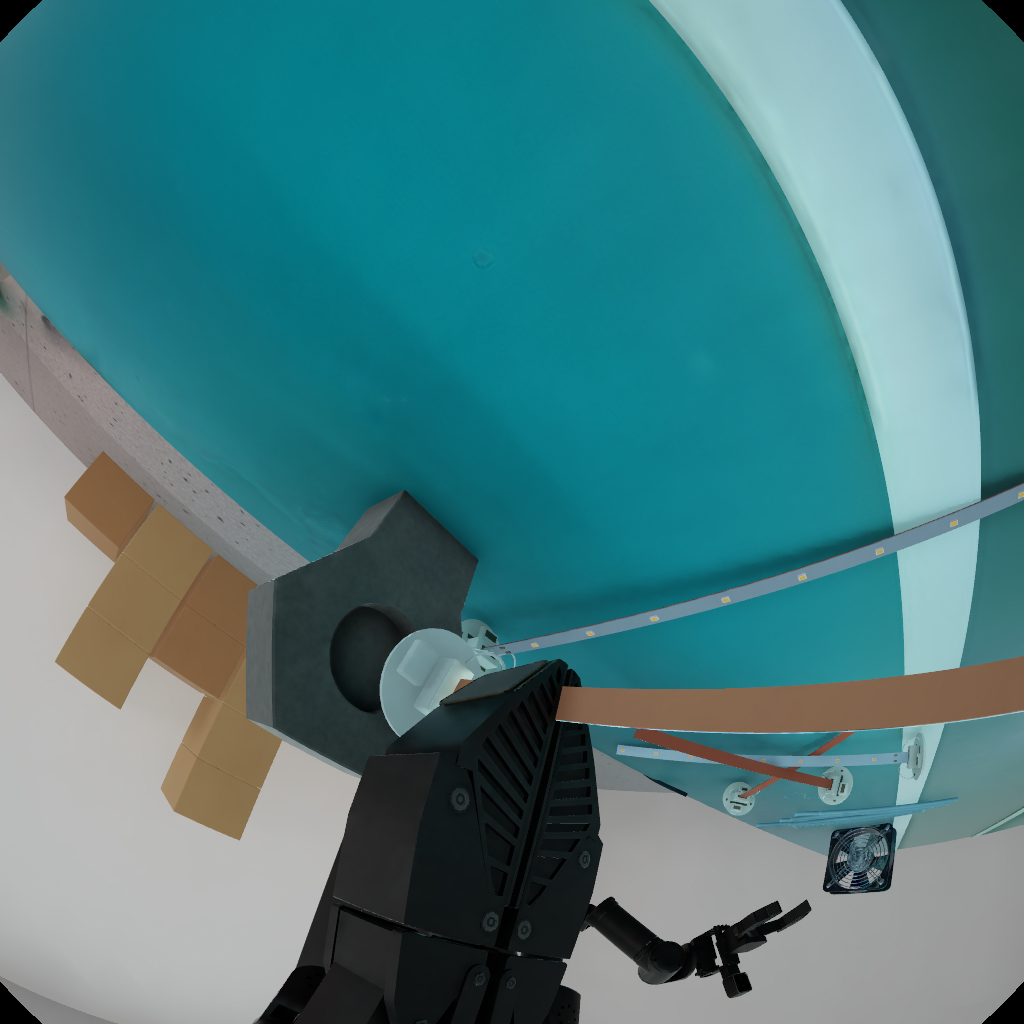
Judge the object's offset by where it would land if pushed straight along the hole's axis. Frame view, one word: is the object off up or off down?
down
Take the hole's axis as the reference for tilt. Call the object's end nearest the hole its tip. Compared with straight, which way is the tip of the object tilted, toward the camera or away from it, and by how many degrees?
Away from the camera, 4°
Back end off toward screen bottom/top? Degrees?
Toward screen bottom, 4°
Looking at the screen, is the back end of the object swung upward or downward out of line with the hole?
downward
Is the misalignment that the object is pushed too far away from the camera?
Yes
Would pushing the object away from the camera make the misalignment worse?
Yes
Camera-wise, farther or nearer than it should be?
Farther
